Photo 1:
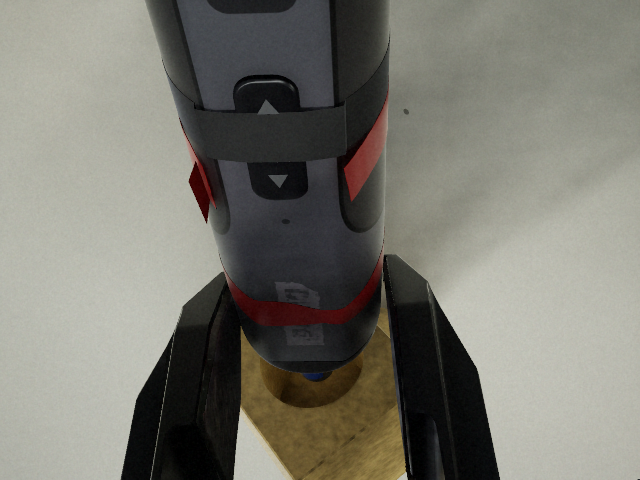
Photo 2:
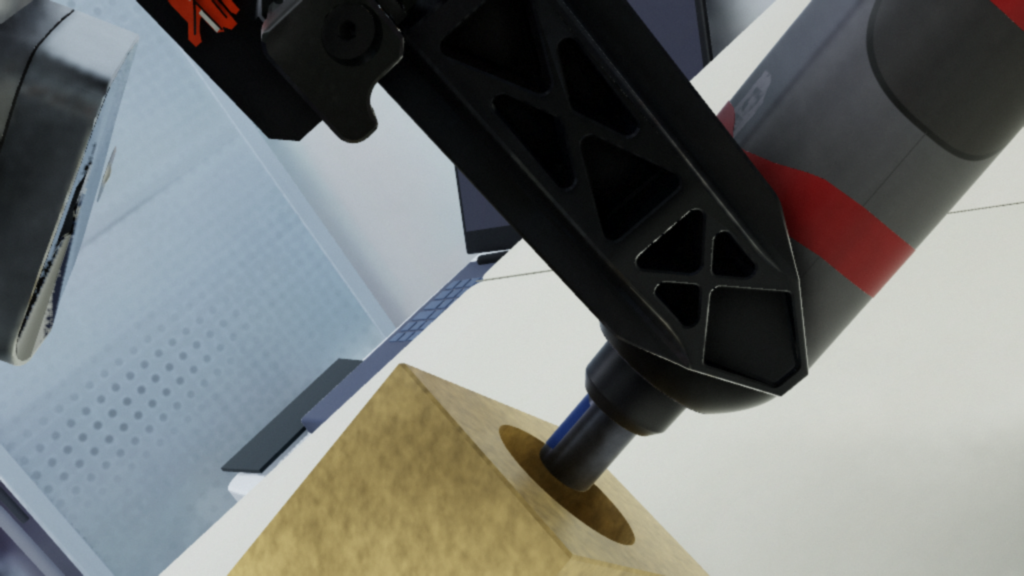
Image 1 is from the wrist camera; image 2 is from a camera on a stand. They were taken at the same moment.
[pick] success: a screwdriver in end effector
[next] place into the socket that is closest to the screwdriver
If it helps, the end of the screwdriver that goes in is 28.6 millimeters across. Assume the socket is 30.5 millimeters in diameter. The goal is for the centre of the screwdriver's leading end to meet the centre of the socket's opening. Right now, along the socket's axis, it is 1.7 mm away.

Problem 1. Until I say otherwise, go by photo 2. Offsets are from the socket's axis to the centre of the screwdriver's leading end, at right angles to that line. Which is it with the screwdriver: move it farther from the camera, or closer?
Move it farther from the camera, 3.1 mm.
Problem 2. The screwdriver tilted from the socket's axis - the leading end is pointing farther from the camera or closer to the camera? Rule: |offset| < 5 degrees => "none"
farther
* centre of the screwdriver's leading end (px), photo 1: (316, 365)
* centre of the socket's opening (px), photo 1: (311, 359)
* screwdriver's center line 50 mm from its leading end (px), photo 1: (305, 269)
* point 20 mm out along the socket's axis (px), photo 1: (297, 323)
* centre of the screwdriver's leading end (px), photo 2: (562, 471)
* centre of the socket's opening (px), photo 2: (567, 483)
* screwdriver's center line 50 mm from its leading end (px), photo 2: (758, 246)
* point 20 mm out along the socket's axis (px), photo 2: (642, 395)
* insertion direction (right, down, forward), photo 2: [-0.63, 0.77, 0.12]
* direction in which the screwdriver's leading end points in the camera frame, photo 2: [-0.61, 0.75, 0.25]
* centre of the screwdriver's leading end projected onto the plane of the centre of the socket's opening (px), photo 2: (556, 479)
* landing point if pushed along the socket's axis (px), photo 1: (317, 368)
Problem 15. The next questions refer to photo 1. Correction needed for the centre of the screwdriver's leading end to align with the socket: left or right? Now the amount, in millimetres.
left, 0.9 mm
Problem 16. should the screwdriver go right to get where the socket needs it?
no
